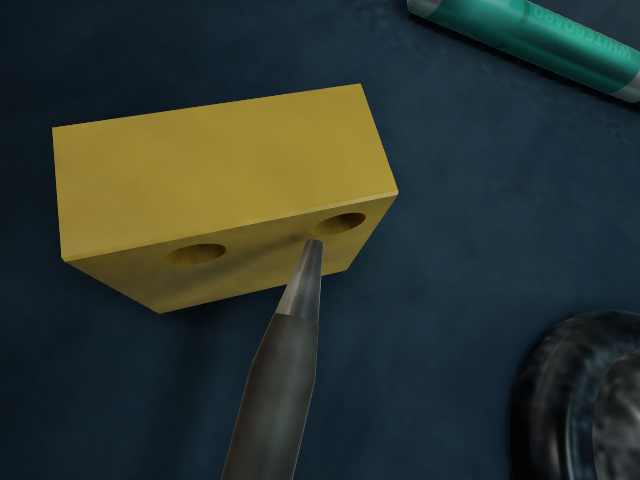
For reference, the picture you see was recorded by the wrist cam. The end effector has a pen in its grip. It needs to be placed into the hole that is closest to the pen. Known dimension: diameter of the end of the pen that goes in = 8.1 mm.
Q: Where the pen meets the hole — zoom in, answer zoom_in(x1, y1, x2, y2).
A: zoom_in(140, 150, 420, 430)
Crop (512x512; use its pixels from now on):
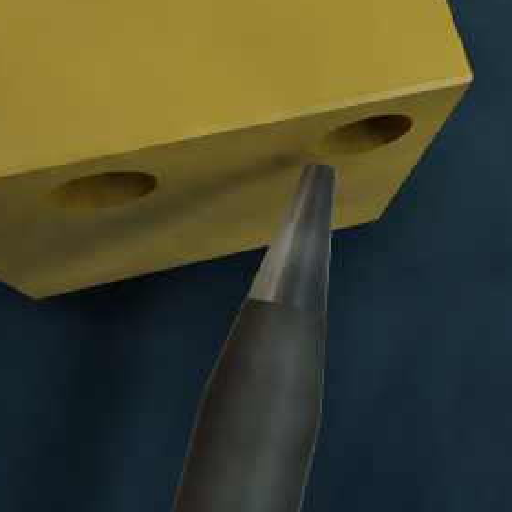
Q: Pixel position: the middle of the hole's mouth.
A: (363, 136)
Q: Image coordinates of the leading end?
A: (320, 168)
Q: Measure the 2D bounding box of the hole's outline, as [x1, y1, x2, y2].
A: [313, 114, 413, 157]
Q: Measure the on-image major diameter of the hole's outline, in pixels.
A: 104 px
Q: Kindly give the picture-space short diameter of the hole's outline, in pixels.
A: 32 px
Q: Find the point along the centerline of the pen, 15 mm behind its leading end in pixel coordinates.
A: (279, 333)
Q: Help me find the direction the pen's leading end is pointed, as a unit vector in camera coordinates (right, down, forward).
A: [0.22, -0.92, 0.32]
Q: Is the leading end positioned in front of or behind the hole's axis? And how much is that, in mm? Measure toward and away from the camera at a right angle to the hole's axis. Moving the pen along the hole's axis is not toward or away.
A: In front, 0.6 mm
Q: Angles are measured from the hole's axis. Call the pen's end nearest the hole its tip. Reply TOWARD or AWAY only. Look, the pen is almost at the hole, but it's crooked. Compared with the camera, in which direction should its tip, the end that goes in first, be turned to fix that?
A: TOWARD
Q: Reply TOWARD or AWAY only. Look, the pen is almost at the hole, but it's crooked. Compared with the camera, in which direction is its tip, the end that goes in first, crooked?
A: AWAY
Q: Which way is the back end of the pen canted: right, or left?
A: It's canted left.
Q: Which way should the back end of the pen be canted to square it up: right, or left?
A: It should be canted right.
